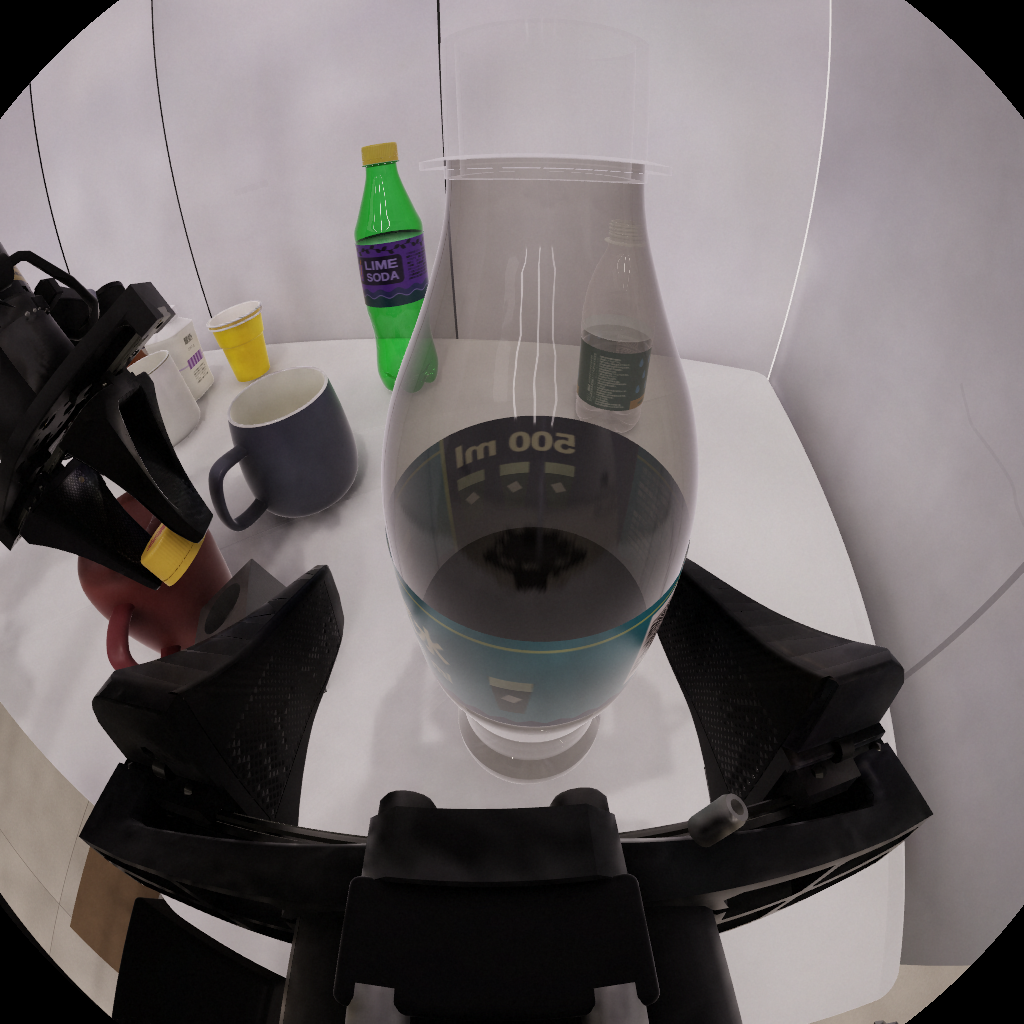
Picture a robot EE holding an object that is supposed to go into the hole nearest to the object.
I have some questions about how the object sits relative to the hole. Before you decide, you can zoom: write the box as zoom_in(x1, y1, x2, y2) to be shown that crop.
zoom_in(90, 500, 300, 710)
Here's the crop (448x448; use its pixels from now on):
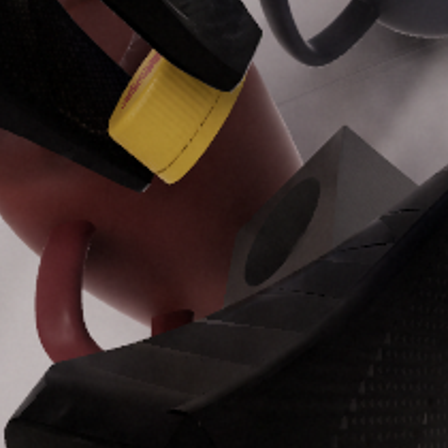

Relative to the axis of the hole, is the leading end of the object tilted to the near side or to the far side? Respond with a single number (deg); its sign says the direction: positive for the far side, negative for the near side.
1

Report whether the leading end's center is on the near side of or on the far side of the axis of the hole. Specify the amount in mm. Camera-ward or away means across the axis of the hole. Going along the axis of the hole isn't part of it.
20 mm to the near side

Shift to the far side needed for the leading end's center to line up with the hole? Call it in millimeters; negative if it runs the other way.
20
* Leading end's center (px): (204, 123)
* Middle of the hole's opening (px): (281, 230)
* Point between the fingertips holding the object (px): (197, 107)
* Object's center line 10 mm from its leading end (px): (170, 95)
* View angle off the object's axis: 78°
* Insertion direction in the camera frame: [0.47, 0.65, 0.60]
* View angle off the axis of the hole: 72°
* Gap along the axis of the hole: 35 mm
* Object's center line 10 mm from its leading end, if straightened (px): (171, 93)
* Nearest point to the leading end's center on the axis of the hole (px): (171, 142)
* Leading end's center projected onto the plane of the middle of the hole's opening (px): (321, 218)
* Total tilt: 2°
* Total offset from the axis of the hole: 22 mm
